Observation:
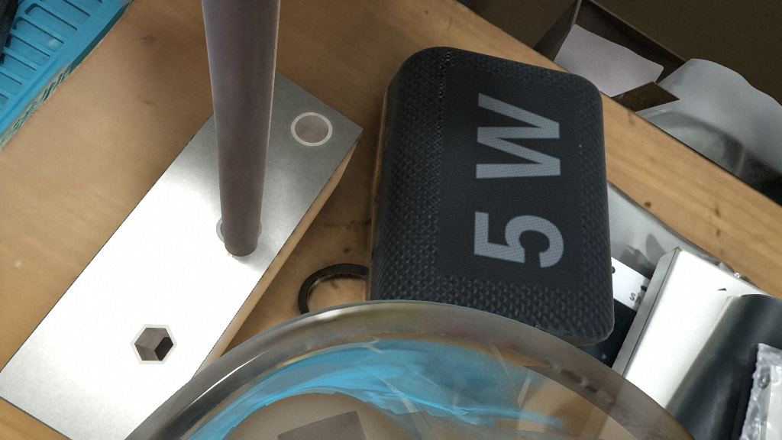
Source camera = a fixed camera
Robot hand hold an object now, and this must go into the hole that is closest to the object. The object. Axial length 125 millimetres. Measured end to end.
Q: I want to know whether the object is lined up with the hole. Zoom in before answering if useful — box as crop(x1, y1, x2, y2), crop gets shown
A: crop(160, 190, 280, 310)
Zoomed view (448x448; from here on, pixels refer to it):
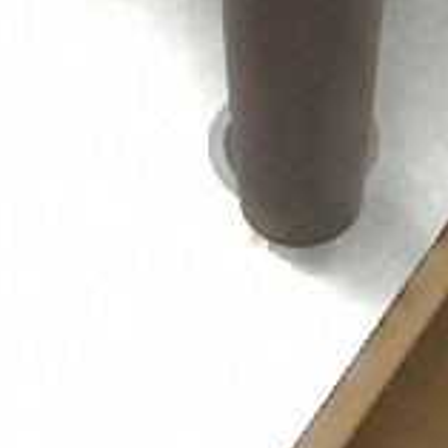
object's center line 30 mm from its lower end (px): (301, 44)
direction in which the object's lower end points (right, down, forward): [-0.24, 0.31, 0.92]
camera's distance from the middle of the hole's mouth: 14.9 cm
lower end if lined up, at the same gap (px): (294, 136)
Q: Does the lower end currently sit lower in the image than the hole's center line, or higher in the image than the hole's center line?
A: lower
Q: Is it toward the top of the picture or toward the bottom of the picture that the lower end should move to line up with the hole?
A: up
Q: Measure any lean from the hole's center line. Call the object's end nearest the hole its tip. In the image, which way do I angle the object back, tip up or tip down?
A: Tip up
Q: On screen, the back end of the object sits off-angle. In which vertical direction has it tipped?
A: Up
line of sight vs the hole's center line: 14 deg
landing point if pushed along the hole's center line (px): (302, 203)
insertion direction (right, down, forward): [-0.24, 0.26, 0.94]
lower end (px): (302, 199)
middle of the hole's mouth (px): (294, 140)
